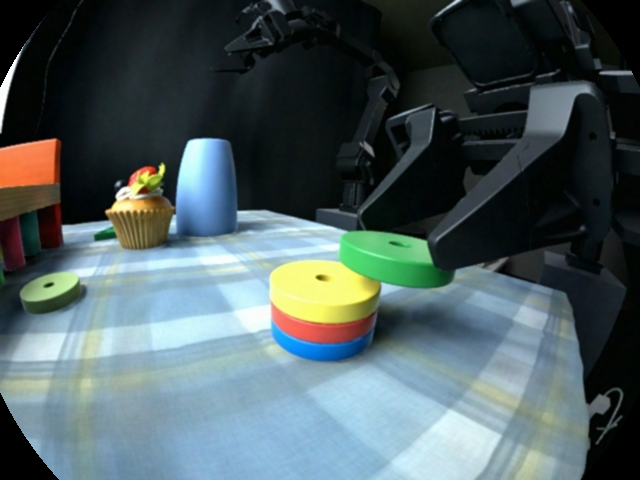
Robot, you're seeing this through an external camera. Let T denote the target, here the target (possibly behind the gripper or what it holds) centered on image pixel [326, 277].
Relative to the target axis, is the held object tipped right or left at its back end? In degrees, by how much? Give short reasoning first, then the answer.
Lower end at x=396, y=265
10 mm back along its center line: x=401, y=238
If it were straight, that would be at x=400, y=238
The difference has a component of 1.3 px right
At about 2.76 px/mm, that's 1.3 / 2.76 = 0.5 mm
Its back end leans asin(0.5 / 10) = 3° that way, so its lower end points left
Final answer: Right, 3°
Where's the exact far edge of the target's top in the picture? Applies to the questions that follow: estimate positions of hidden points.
x=334, y=261
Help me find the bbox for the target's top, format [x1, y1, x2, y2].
[269, 260, 381, 303]
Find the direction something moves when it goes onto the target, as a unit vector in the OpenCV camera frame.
[-0.07, 0.97, 0.22]
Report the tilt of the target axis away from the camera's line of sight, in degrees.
68°
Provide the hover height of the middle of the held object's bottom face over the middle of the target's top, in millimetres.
8.8 mm
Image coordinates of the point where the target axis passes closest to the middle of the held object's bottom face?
x=327, y=255
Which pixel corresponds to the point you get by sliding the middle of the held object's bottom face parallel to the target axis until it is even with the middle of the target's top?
x=392, y=287
